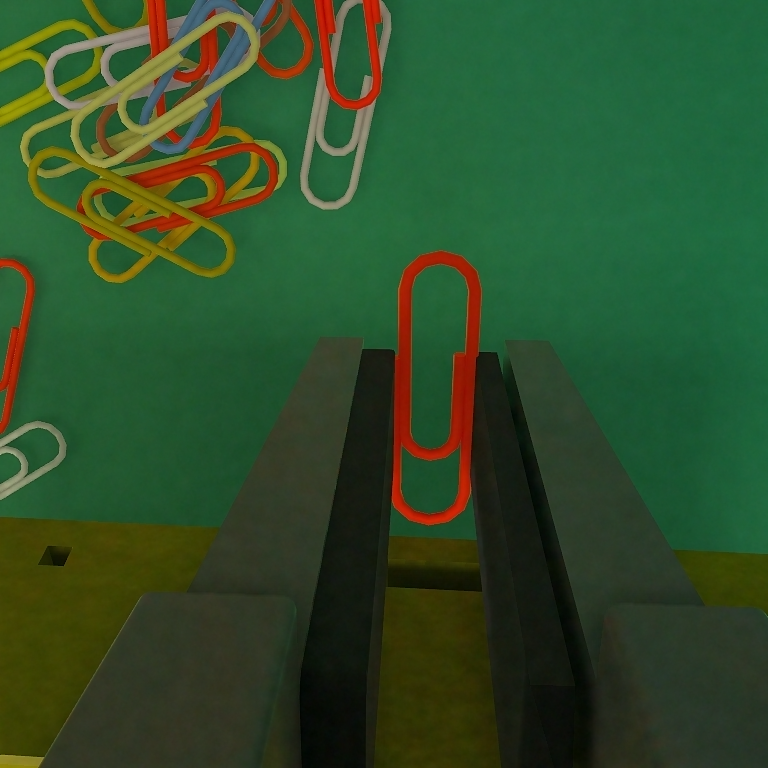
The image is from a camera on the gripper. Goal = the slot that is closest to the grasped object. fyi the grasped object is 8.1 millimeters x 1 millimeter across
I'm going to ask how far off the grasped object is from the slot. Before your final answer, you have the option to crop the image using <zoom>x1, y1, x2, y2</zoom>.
<zoom>220, 340, 630, 750</zoom>
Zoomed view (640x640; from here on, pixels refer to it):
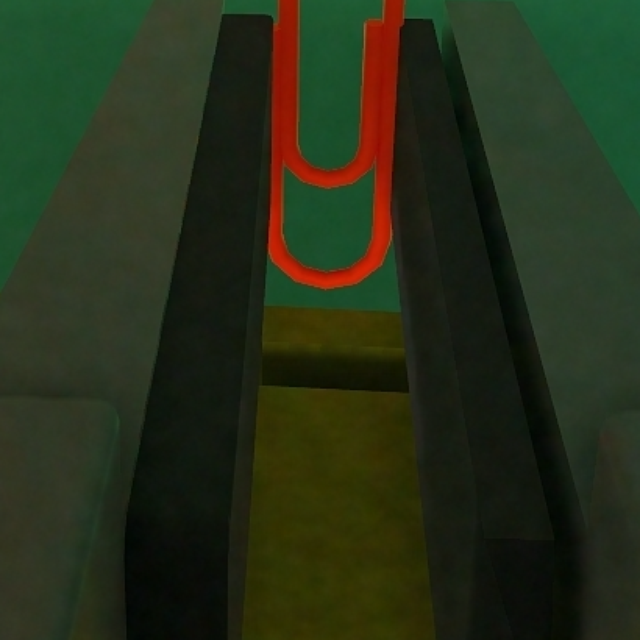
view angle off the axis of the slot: 42.7°

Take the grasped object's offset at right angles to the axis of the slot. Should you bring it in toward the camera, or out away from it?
In toward the camera

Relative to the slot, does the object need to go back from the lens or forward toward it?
Forward toward the lens, 3.9 mm.
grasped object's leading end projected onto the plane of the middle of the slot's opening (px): (324, 319)

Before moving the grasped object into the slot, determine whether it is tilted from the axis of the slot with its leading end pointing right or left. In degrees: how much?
1.3° right

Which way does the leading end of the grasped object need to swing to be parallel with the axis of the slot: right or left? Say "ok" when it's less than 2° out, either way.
ok
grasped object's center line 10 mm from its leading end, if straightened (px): (332, 165)
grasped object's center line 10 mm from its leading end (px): (329, 147)
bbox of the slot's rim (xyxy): [254, 341, 427, 393]
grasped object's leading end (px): (326, 288)

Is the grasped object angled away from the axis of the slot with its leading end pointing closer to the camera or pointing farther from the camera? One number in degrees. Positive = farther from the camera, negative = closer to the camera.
-11.5

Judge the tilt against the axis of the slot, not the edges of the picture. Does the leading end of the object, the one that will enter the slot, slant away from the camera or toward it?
toward
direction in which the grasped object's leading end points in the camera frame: [0.00, 0.92, 0.40]
